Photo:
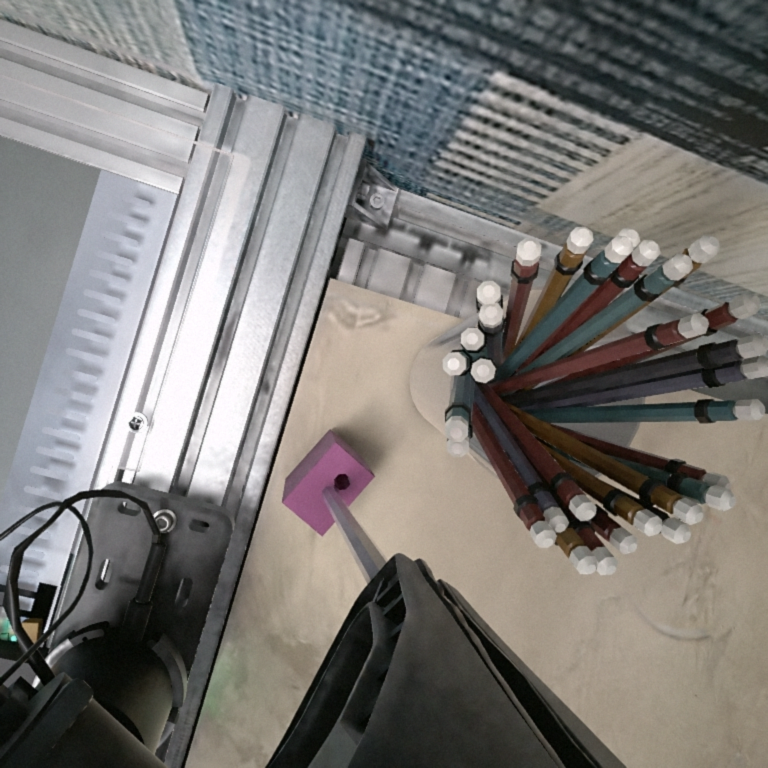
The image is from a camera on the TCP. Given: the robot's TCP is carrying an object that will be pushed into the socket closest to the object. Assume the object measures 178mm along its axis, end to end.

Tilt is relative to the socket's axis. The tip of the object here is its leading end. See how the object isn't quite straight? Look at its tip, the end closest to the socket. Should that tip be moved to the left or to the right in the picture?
Right
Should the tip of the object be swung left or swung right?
It should be swung right.
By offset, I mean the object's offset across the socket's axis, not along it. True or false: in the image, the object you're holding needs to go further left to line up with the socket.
False
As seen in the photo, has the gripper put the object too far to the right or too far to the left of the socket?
It has put it too far to the left.
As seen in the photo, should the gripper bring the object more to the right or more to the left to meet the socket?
It should bring it more to the right.
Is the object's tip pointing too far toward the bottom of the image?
Yes
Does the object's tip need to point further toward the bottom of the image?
No
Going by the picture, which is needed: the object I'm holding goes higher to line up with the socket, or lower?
higher
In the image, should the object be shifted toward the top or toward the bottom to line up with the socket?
Toward the top
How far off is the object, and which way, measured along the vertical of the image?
4.6 mm toward the bottom
